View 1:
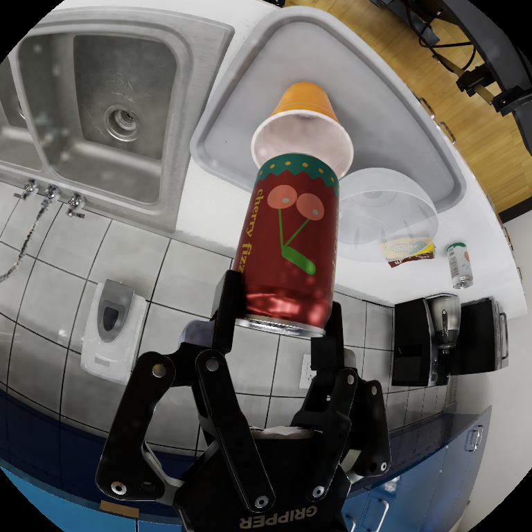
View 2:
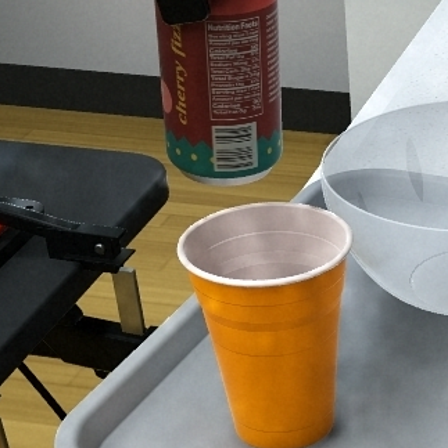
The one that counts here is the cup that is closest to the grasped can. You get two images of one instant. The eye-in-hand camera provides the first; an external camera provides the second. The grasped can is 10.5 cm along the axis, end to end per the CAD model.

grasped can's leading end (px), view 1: [299, 176]
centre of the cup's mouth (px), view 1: [301, 155]
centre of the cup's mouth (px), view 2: [265, 240]
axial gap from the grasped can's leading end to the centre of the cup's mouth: 45 mm
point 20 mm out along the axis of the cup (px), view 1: [300, 169]
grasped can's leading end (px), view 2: [225, 166]
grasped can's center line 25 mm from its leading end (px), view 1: [294, 203]
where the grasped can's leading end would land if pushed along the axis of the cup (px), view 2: [234, 244]

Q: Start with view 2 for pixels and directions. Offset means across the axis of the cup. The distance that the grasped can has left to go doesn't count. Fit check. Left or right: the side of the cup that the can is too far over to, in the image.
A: Left

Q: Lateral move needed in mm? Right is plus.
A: 16 mm
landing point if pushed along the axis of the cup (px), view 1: [302, 140]
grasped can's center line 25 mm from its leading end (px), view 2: [223, 120]

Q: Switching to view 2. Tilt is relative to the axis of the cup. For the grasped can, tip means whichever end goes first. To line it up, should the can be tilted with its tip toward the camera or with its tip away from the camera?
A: Tilt it 2° with its tip toward the camera.

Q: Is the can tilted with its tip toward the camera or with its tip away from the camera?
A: It's tilted 2° with its tip away from the camera.
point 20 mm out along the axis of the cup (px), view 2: [262, 206]

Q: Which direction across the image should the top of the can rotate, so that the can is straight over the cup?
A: Left
